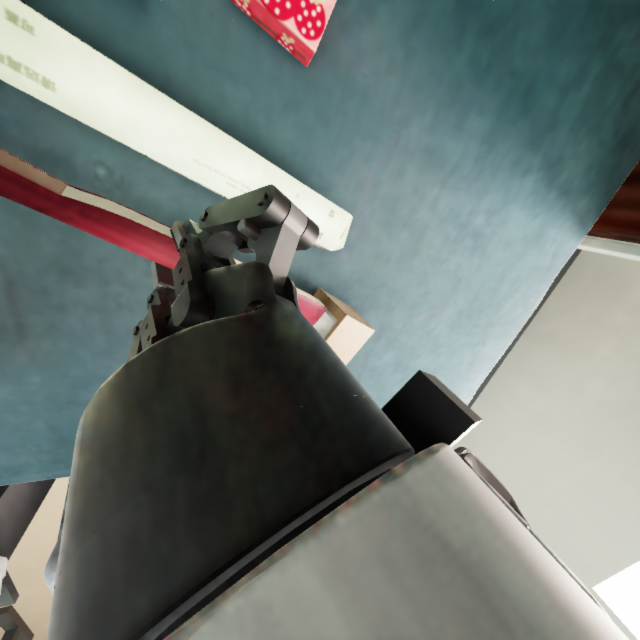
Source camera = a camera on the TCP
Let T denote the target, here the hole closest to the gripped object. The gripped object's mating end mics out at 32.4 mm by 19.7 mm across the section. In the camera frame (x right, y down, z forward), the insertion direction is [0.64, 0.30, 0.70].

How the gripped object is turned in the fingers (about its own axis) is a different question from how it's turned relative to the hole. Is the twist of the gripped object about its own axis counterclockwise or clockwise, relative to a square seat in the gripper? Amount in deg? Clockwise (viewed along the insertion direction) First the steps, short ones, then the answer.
Across its leading end, its midline runs from (305, 325) to (323, 303)
Square in the fingers, that would run from (305, 326) to (323, 303)
So it's rolled about 0°
=> 0°

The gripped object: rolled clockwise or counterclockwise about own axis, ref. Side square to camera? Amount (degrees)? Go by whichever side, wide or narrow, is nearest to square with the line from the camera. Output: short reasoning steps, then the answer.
Across its leading end, its midline runs from (305, 325) to (323, 303)
Square to the camera, that would run from (308, 328) to (320, 301)
So it's rolled about 19° clockwise
=> 19° clockwise

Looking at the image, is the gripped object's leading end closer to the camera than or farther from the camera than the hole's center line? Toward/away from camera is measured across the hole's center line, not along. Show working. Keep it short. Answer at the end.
Leading end at (314, 315), hole at (320, 328)
Gap along the axis ≈ 9.8 mm
Pushed straight in, it lands at (320, 317)
Its miss has a component of 4.8 px farther from the camera
Scale that way ≈ 0.63 px/mm
Offset = 4.8 / 0.63 = 7.6 mm
=> Farther

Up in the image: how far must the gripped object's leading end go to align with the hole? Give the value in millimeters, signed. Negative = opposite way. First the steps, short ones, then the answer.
Leading end at (314, 315), hole at (320, 328)
Gap along the axis ≈ 9.8 mm
Pushed straight in, it lands at (320, 317)
Its miss has a component of 9.8 px up in the image
Scale that way ≈ 0.89 px/mm
Offset = 9.8 / 0.89 = 11.0 mm
=> -11.0

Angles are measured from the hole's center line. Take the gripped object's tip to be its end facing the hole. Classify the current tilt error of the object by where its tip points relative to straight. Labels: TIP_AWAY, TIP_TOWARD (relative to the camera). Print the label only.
TIP_AWAY

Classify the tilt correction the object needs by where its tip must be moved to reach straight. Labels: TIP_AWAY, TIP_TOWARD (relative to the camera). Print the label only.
TIP_TOWARD

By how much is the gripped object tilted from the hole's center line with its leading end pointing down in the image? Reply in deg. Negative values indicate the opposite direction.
-1

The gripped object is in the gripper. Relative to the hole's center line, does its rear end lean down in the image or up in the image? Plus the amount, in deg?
1° down

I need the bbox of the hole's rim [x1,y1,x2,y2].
[306, 311, 334, 346]

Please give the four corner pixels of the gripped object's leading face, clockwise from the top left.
(318, 298), (327, 308), (309, 331), (301, 320)

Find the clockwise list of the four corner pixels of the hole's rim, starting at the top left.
(324, 311), (334, 322), (315, 346), (306, 334)

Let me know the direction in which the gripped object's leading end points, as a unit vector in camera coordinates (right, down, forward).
[0.60, 0.27, 0.75]

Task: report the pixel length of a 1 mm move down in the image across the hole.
0.9

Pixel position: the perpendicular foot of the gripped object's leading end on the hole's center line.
(314, 326)
